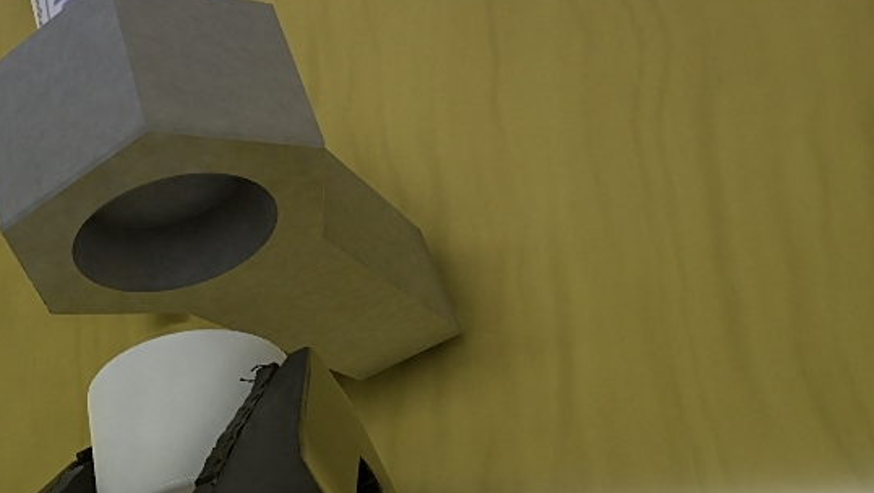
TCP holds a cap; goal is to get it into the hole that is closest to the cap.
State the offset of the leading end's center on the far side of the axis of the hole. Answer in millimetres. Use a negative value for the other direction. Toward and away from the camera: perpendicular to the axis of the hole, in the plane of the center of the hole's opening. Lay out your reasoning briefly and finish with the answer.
Leading end at (191, 388), hole at (177, 238)
Gap along the axis ≈ 18.3 mm
Pushed straight in, it lands at (160, 263)
Its miss has a component of 20.7 px further from the camera
Scale that way ≈ 3.95 px/mm
Offset = 20.7 / 3.95 = 5.2 mm
So: 5.2
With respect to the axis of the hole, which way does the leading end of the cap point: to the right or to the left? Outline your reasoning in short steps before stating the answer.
Leading end at (191, 388)
10 mm back along its center line: (202, 461)
If it were straight, that would be at (210, 465)
The difference has a component of 6.0 px to the left
At about 8.57 px/mm, that's 6.0 / 8.57 = 0.7 mm
Its back end leans asin(0.7 / 10) = 4° that way, so its leading end points to the right
So: Right
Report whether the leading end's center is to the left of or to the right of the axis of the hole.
Left
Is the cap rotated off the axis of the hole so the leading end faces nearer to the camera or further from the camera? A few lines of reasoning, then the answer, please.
Leading end at (191, 388)
10 mm back along its center line: (202, 461)
If it were straight, that would be at (210, 465)
The difference has a component of 4.4 px nearer to the camera
At about 2.55 px/mm, that's 4.4 / 2.55 = 1.7 mm
Its back end leans asin(1.7 / 10) = 10° that way, so its leading end points further from the camera
So: Further
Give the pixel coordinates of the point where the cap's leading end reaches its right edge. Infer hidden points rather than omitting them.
(292, 368)
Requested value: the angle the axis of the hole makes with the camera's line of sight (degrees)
59
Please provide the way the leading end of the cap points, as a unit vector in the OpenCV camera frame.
[-0.16, -0.78, 0.61]
